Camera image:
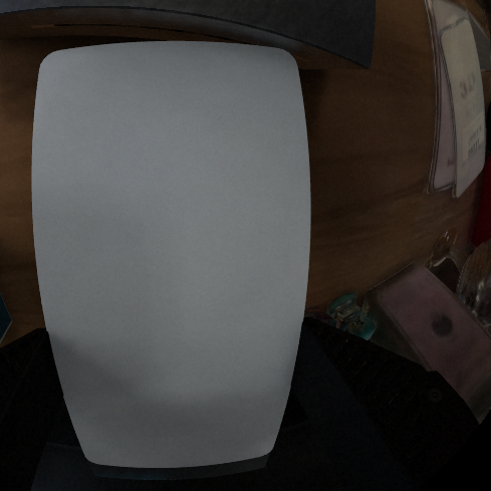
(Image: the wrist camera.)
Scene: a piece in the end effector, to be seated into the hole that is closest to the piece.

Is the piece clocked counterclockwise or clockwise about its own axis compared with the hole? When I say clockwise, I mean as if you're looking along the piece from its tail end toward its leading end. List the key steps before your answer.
Across its leading end, its midline runs from [51, 53] to [285, 50]
Matched to the hole, that would run from [50, 51] to [283, 52]
So it's rolled about 2° counterclockwise
So: Counterclockwise

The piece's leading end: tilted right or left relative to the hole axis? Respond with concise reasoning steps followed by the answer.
Leading end at [169, 42]
50 mm back along its center line: [173, 211]
If it were straight, that would be at [151, 194]
The difference has a component of 21.2 px right
At about 3.29 px/mm, that's 21.2 / 3.29 = 6.4 mm
Its tail end leans asin(6.4 / 50) = 7° that way, so its leading end points left
So: Left

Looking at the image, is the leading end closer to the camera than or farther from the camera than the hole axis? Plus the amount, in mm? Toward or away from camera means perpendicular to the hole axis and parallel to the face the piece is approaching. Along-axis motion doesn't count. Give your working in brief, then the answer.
Leading end at [169, 42], hole at [172, 30]
Gap along the axis ≈ 5.8 mm
Pushed straight in, it lands at [171, 25]
Its miss has a component of 4.9 px closer to the camera
Scale that way ≈ 0.66 px/mm
Offset = 4.9 / 0.66 = 7.4 mm
So: 7.4 mm closer

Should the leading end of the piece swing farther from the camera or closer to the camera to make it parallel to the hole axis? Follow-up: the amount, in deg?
23 degrees closer
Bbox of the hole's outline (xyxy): [52, 24, 288, 54]
